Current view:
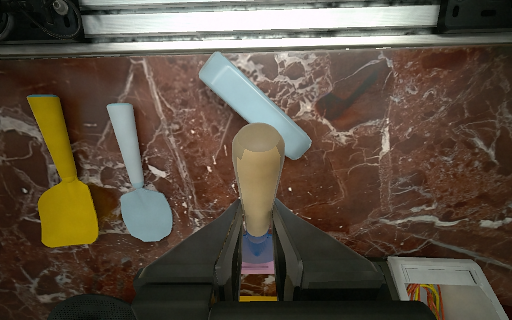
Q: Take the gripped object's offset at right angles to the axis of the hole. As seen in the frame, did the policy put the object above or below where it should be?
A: Below

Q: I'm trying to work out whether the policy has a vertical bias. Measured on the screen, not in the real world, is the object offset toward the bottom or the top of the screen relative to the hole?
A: Bottom

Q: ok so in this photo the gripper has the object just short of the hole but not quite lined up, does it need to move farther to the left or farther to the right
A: farther to the left

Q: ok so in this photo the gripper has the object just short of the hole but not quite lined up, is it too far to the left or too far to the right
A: too far to the right

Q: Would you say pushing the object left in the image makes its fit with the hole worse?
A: No

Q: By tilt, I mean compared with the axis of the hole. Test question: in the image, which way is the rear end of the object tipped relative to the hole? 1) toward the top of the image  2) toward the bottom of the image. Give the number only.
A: 2
